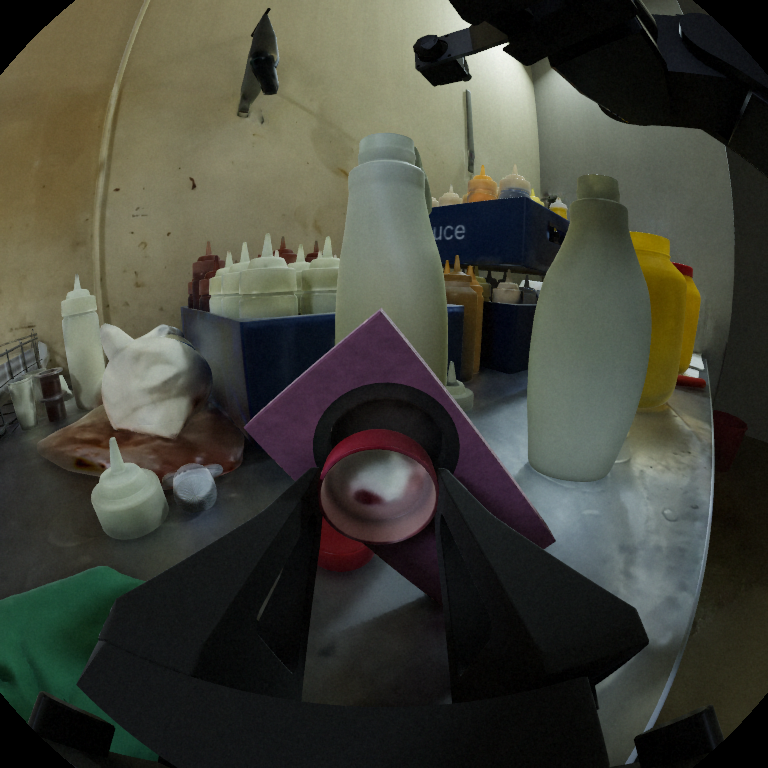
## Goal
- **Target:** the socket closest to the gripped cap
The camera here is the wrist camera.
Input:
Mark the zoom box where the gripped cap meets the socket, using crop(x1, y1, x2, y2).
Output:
crop(280, 340, 490, 550)
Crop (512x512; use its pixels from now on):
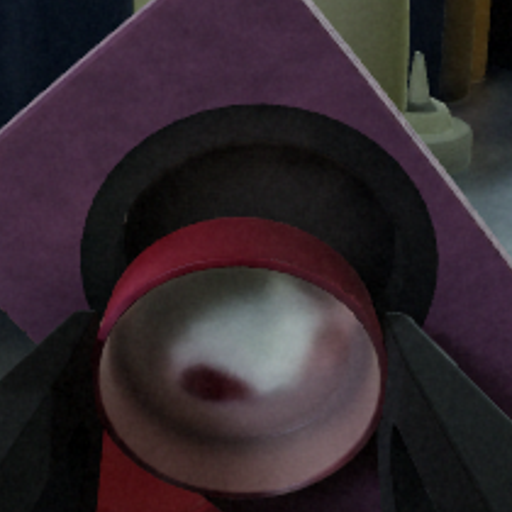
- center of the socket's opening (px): (258, 277)
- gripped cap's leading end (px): (240, 332)
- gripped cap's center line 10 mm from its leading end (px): (239, 372)
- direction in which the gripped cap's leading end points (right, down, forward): [0.00, -0.28, 0.96]
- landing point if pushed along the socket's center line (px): (241, 331)
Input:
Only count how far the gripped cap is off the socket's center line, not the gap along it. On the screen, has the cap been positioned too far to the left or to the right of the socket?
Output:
It has been positioned too far to the left.
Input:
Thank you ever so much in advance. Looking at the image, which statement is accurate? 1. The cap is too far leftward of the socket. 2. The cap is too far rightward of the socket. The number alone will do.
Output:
1
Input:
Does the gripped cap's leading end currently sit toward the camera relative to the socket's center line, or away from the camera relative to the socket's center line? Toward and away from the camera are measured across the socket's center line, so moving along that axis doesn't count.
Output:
away
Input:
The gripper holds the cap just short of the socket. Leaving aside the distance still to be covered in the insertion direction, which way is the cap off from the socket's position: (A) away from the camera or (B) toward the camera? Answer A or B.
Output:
A
